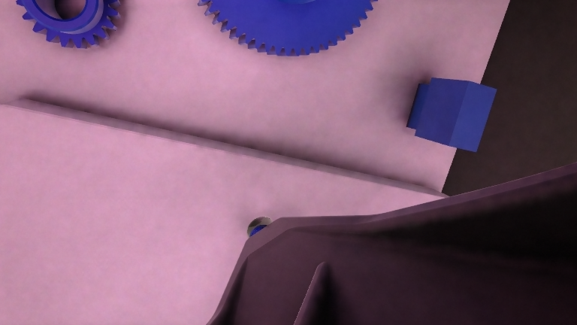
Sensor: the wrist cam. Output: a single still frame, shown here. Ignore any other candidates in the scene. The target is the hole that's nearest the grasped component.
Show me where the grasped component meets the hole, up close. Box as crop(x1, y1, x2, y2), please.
crop(200, 180, 300, 280)
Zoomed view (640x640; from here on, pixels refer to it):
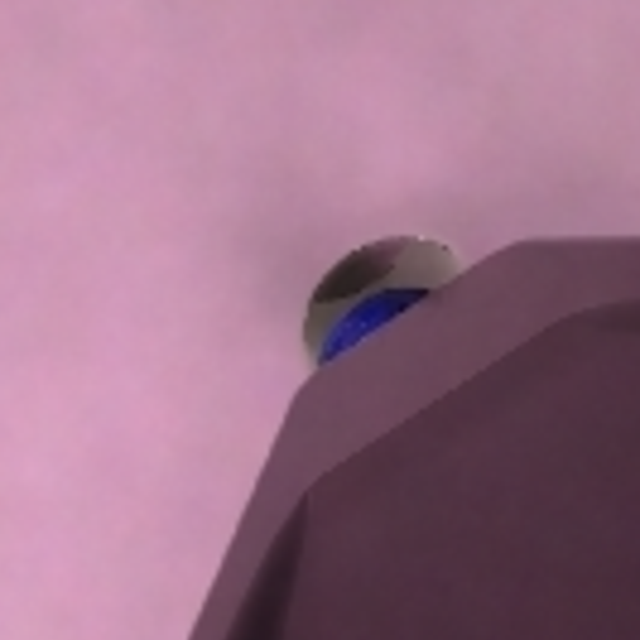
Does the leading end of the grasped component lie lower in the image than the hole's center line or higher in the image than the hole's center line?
Higher
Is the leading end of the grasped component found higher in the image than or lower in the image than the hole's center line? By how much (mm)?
1.4 mm higher
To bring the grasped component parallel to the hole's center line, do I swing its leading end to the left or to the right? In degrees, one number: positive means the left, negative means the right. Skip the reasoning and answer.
5
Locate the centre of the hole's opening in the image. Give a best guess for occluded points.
(395, 325)
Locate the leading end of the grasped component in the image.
(401, 368)
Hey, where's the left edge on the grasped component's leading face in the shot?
(313, 379)
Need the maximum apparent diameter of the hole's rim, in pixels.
185
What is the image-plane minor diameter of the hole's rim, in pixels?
160
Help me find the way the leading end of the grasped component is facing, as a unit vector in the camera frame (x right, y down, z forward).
[-0.24, -0.14, 0.96]
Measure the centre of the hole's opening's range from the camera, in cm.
12.4 cm
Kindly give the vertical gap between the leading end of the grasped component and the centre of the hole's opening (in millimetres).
7.3
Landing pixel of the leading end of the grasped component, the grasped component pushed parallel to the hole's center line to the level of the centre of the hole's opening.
(362, 305)
